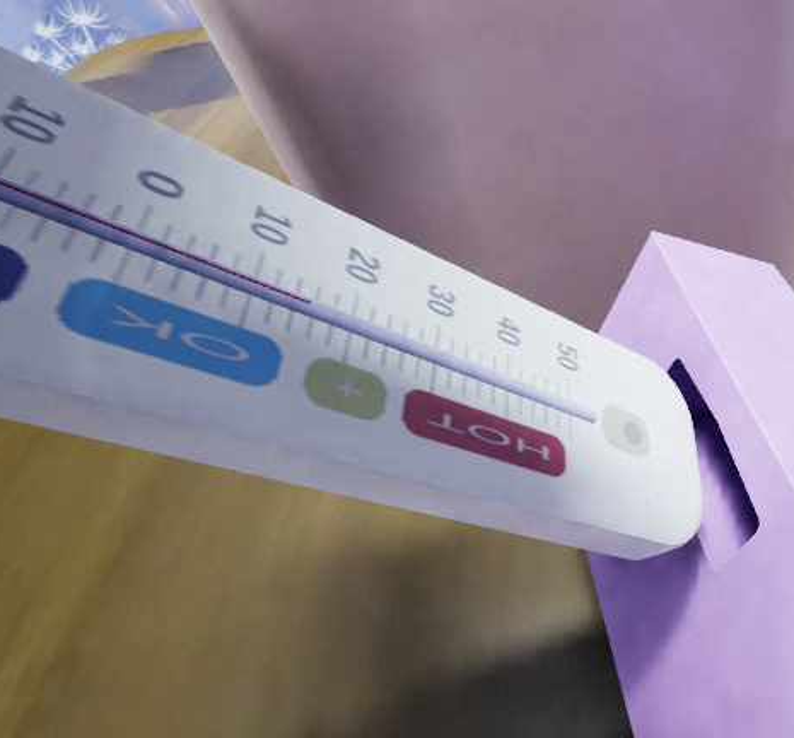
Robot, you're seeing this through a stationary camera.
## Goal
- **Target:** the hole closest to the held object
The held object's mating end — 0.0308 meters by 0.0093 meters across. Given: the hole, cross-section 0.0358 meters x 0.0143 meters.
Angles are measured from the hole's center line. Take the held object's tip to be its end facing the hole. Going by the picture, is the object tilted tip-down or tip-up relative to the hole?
tip-down

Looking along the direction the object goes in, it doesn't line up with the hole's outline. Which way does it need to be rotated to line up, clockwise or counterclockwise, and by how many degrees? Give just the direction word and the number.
counterclockwise 17

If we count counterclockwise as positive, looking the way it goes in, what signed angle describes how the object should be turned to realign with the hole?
17°

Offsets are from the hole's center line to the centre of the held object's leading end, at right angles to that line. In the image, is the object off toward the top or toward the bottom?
Bottom

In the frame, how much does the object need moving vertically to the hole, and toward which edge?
2.5 mm, toward the top edge

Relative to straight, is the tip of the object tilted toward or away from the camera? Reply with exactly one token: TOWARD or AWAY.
AWAY
